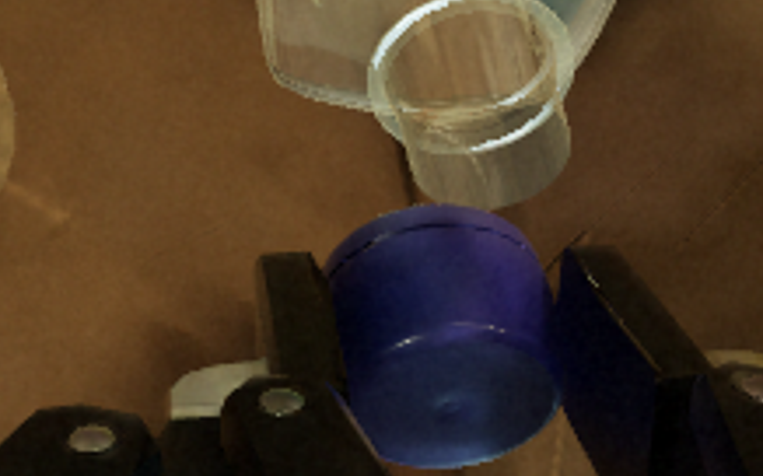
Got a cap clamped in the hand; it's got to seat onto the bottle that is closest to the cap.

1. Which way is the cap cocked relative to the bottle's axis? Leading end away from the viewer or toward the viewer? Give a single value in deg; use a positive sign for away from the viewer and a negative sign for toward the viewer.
1
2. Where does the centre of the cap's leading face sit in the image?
(426, 279)
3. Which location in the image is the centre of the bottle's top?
(490, 156)
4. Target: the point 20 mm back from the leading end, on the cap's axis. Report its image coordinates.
(449, 396)
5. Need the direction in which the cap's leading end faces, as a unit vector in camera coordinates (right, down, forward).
[-0.01, -0.69, 0.73]
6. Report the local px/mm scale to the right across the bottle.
7.0
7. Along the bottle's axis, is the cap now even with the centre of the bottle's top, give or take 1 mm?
No
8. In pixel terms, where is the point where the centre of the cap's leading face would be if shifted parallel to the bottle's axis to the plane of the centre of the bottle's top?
(406, 174)
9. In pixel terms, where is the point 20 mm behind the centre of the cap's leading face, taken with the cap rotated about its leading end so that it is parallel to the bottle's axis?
(449, 396)
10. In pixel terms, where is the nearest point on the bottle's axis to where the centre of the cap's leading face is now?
(518, 261)
